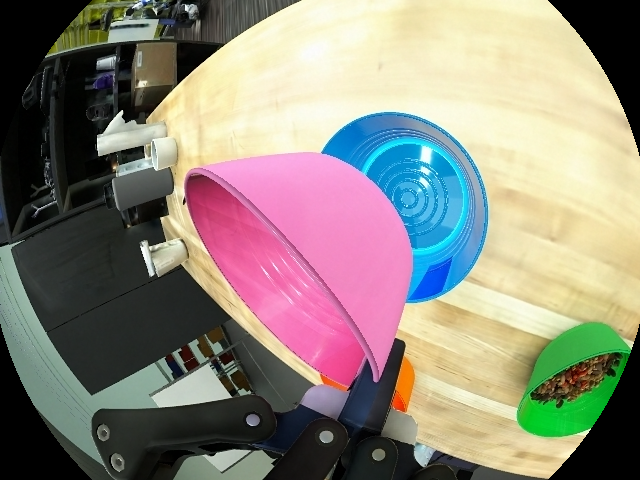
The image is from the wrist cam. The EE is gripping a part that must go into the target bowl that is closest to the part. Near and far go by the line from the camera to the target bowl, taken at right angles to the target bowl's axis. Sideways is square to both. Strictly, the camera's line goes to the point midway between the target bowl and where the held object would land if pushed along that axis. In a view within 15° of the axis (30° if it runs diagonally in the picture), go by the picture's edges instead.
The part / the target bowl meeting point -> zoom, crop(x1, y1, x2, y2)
crop(210, 30, 570, 390)
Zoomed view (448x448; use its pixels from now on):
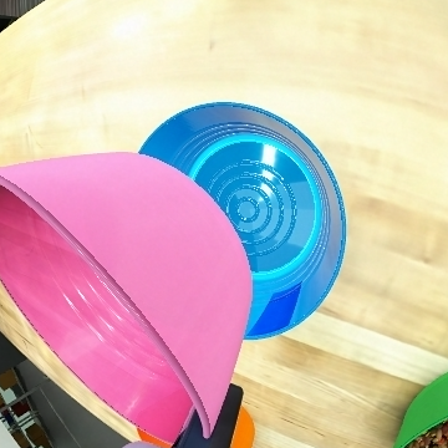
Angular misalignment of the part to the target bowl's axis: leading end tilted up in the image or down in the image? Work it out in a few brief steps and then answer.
Leading end at (150, 257)
50 mm back along its center line: (61, 335)
If it were straight, that would be at (55, 310)
The difference has a component of 25.4 px down in the image
At about 3.0 px/mm, that's 25.4 / 3.0 = 8.5 mm
Its rear end leans asin(8.5 / 50) = 10° that way, so its leading end points up in the image
Answer: Up
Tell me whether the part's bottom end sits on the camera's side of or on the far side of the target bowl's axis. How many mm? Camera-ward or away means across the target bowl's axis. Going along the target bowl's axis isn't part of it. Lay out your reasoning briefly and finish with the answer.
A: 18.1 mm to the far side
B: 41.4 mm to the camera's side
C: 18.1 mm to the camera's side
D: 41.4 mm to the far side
Leading end at (150, 257), target bowl at (219, 230)
Gap along the axis ≈ 31.5 mm
Pushed straight in, it lands at (187, 237)
Its miss has a component of 31.1 px away from the camera
Scale that way ≈ 1.72 px/mm
Offset = 31.1 / 1.72 = 18.1 mm
Answer: A
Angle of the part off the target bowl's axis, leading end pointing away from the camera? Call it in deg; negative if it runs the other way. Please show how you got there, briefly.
If it were straight, the part would be seen about 43° from end-on
It's seen about 56° from end-on
Its rear end leans 56 - 43 = 13° away from the camera, so its leading end points towards the camera
Answer: -13
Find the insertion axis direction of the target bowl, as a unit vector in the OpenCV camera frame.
[0.63, -0.34, 0.70]
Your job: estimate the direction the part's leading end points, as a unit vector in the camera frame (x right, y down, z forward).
[0.65, -0.55, 0.52]
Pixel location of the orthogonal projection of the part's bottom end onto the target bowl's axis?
(186, 250)
